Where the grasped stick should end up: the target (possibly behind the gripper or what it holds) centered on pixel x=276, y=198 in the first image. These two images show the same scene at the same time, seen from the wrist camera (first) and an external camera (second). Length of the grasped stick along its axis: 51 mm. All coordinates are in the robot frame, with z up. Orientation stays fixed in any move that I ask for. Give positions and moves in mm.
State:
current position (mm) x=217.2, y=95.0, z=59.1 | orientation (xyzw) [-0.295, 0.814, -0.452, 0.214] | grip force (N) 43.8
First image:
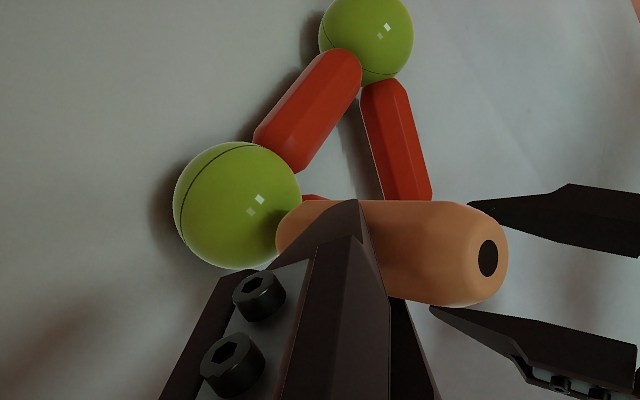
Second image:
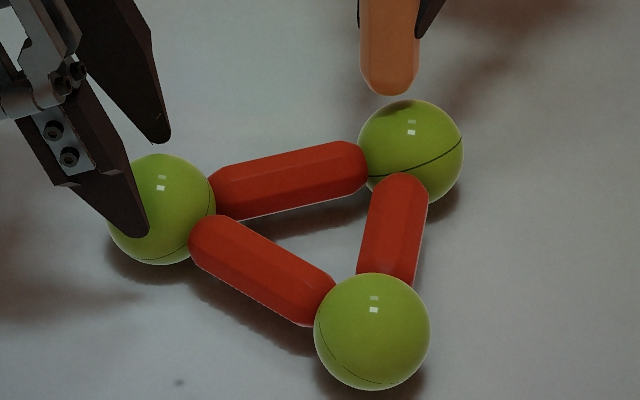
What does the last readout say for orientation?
[-0.295, 0.814, -0.452, 0.214]

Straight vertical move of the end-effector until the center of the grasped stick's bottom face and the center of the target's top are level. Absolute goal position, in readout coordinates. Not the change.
x=217.2, y=95.0, z=55.1
